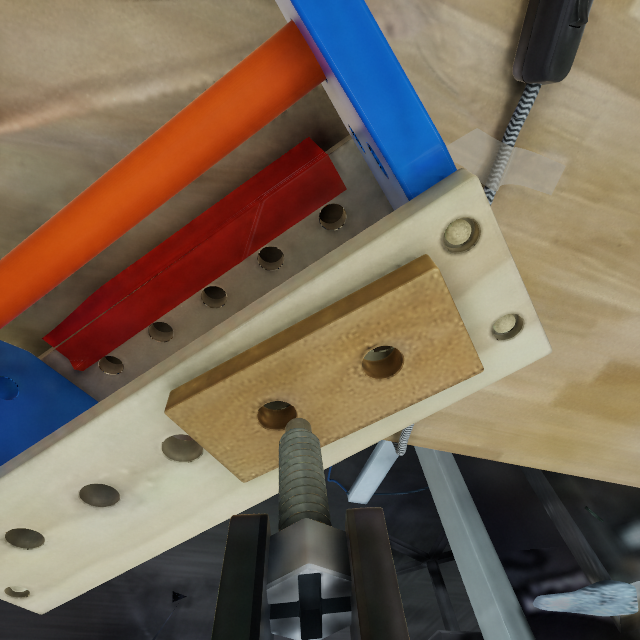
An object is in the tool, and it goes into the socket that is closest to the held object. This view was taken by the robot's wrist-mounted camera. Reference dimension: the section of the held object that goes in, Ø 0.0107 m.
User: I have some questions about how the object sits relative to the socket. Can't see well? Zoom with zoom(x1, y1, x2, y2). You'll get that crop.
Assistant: zoom(170, 380, 430, 640)
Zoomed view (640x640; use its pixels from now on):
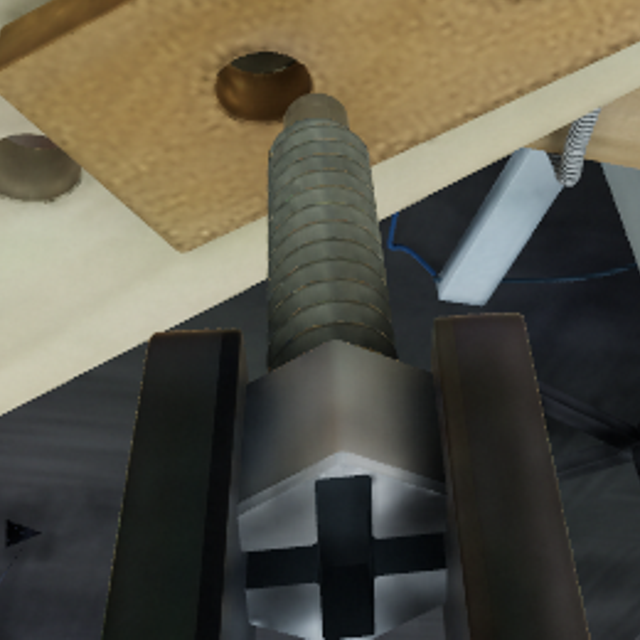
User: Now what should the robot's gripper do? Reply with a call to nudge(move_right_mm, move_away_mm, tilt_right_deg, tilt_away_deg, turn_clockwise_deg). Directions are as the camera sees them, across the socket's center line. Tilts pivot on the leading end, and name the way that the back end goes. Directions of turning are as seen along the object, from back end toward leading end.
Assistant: nudge(-6.0, 5.7, 1, 11, 0)
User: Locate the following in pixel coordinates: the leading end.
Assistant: (315, 117)
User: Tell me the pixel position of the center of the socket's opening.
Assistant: (263, 89)
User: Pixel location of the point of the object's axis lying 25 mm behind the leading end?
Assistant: (326, 279)
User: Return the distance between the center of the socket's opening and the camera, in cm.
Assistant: 13.5 cm
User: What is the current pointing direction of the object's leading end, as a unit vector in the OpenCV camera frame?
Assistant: [-0.09, -0.36, 0.93]
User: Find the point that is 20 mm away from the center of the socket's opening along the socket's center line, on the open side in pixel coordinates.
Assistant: (266, 221)
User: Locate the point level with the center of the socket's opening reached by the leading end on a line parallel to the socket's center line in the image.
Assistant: (310, 52)
